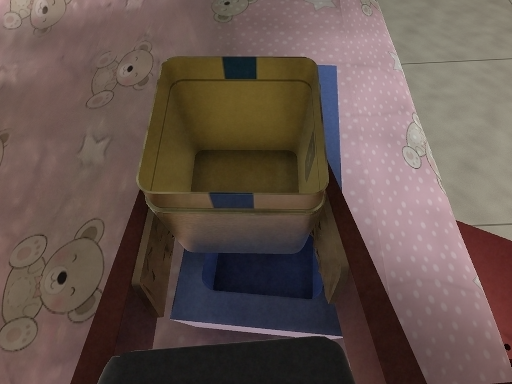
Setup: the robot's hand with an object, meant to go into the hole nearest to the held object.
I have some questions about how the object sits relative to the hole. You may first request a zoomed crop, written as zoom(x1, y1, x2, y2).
zoom(110, 50, 420, 360)
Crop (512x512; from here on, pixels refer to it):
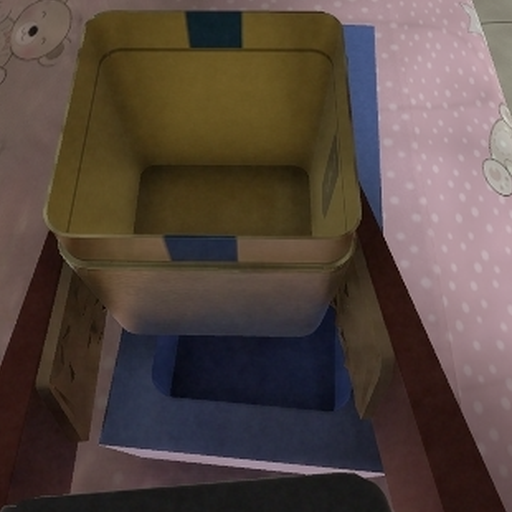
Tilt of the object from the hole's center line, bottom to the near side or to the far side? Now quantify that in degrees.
1.6 degrees to the far side
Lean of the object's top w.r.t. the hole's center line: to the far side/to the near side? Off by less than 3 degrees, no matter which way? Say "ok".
ok
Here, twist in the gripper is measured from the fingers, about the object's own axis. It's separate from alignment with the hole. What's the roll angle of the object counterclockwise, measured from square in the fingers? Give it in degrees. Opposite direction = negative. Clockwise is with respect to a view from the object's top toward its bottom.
-5.3
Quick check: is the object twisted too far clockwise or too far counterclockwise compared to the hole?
counterclockwise
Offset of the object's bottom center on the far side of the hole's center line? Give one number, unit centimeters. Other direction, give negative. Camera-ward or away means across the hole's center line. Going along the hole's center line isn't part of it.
1.27
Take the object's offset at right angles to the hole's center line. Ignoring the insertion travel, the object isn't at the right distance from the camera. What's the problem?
It's too far from the camera.
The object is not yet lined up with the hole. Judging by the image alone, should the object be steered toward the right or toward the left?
Toward the right
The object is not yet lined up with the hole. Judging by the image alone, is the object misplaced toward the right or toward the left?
Toward the left
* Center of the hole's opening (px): (256, 307)
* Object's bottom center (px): (222, 242)
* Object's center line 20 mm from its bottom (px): (217, 202)
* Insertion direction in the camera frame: [0.03, 0.46, 0.89]
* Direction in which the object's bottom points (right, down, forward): [0.01, 0.44, 0.90]
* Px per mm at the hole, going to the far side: 3.7
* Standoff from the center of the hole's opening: 1.39 cm
